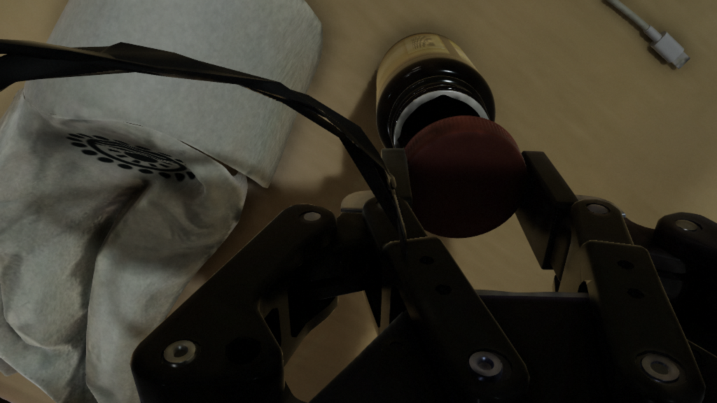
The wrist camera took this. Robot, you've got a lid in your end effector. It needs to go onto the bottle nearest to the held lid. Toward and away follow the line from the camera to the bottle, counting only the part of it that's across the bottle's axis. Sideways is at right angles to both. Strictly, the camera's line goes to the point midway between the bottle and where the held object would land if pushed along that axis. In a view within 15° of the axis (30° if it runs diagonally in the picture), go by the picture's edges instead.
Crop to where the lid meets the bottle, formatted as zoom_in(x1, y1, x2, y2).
zoom_in(340, 30, 600, 290)
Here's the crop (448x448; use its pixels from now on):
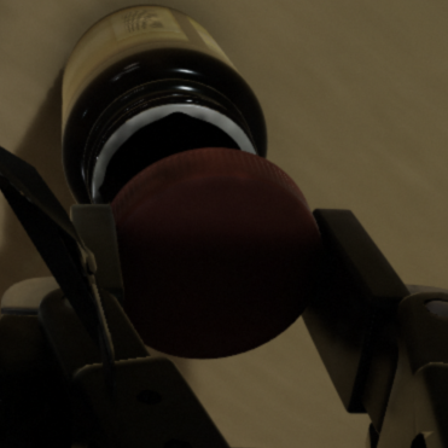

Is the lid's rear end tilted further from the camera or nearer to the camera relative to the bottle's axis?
Further

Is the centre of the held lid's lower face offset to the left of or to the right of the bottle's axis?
Right

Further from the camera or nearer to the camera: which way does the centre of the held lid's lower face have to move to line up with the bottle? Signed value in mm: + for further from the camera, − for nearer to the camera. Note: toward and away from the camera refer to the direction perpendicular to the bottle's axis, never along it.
-6.9

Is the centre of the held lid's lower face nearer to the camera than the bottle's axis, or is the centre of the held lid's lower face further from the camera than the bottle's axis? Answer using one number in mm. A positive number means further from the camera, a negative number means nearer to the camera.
6.9
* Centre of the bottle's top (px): (175, 187)
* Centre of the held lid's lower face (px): (203, 244)
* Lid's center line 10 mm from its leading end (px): (211, 272)
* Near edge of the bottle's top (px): (149, 109)
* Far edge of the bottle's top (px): (200, 259)
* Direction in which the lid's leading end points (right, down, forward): [0.03, -0.56, 0.83]
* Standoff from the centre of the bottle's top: 16.1 mm
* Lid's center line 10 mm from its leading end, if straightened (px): (211, 266)
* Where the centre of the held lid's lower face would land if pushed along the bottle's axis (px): (193, 213)
